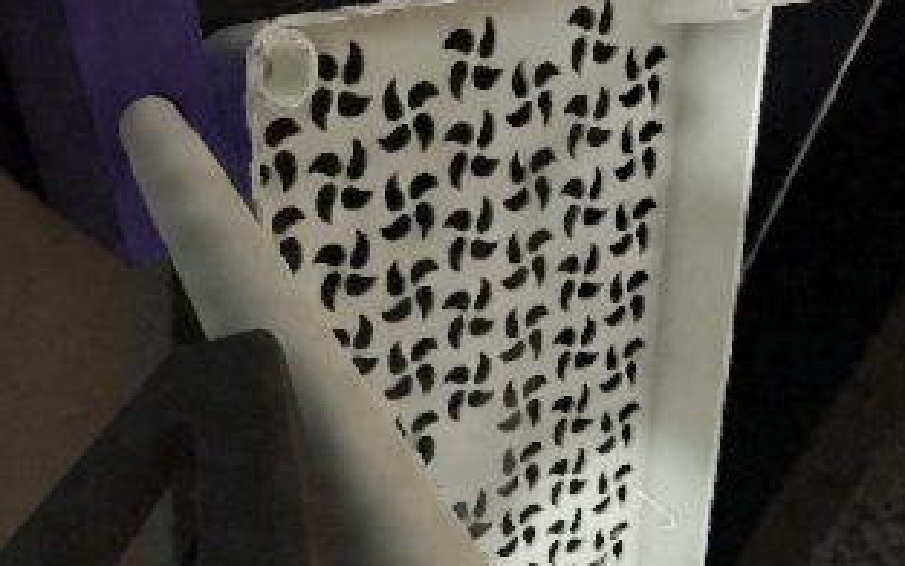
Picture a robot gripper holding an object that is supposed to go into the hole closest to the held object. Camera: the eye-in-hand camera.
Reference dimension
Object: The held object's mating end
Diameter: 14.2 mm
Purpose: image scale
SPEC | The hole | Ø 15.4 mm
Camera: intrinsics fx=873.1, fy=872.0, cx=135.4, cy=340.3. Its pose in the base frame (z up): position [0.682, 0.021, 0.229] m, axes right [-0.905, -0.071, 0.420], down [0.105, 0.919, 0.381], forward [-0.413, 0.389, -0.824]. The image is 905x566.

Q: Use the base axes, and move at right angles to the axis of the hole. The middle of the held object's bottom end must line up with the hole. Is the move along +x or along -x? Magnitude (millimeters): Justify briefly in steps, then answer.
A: Move toward the bottom of the picture ≈ 0.2 mm, along [0.34, 0.94, 0.00]
Move to the far side ≈ 8.2 mm, along [-0.94, 0.34, 0.00]
x: 0.2 × 0.34 + 8.2 × -0.94 = -7.6 mm
Answer: -x, 7.6 mm
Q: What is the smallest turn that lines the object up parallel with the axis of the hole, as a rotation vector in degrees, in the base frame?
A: [11, -13, 0]
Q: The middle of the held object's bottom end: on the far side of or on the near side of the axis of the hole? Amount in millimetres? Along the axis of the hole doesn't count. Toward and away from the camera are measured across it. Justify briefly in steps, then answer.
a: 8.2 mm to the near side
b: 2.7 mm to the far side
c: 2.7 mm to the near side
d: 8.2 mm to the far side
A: Leading end at x=149, y=125, hole at x=155, y=129
Gap along the axis ≈ 12.2 mm
Pushed straight in, it lands at x=124, y=115
Its miss has a component of 33.8 px to the near side
Scale that way ≈ 4.13 px/mm
Offset = 33.8 / 4.13 = 8.2 mm
Answer: a
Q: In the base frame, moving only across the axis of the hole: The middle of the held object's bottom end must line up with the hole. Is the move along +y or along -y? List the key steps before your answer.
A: Move toward the bottom of the picture ≈ 0.2 mm, along [0.34, 0.94, 0.00]
Move to the far side ≈ 8.2 mm, along [-0.94, 0.34, 0.00]
y: 0.2 × 0.94 + 8.2 × 0.34 = 3.0 mm
Answer: +y
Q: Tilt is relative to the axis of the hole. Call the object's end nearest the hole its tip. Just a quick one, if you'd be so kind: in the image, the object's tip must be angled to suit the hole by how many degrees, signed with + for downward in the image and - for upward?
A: +15°
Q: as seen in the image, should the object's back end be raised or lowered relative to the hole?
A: it should be raised.
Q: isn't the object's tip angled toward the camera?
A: no
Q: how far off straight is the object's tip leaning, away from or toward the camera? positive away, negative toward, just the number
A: +8°
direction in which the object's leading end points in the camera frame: [-0.19, -0.56, 0.80]
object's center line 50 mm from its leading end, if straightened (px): x=288, y=183
